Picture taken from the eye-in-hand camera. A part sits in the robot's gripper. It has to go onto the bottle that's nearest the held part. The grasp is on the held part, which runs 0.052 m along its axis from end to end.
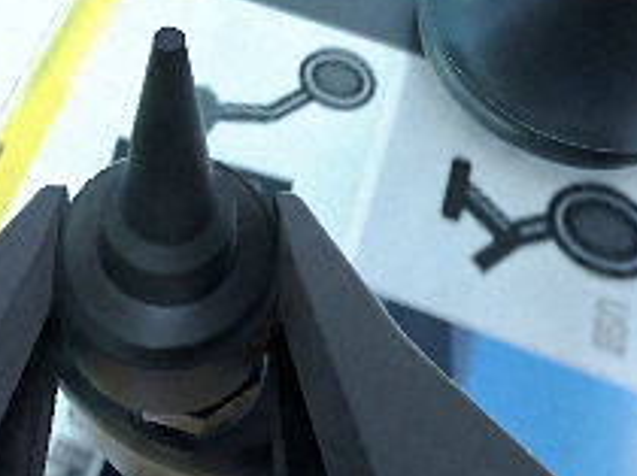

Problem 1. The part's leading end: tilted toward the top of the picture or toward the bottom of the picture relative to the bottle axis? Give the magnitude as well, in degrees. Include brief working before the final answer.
Leading end at [167, 303]
50 mm back along its center line: [169, 54]
If it were straight, that would be at [158, 130]
The difference has a component of 79.4 px toward the top of the picture
At about 11.29 px/mm, that's 79.4 / 11.29 = 7.0 mm
Its tail end leans asin(7.0 / 50) = 8° that way, so its leading end points toward the bottom of the picture
So: 8 deg down
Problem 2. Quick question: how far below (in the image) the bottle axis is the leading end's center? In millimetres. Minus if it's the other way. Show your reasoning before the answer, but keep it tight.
Leading end at [167, 303], bottle at [191, 328]
Gap along the axis ≈ 5.0 mm
Pushed straight on, it lands at [168, 313]
Its miss has a component of 15.4 px toward the top of the picture
Scale that way ≈ 8.17 px/mm
Offset = 15.4 / 8.17 = 1.9 mm
So: -1.9
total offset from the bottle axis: 3.5 mm
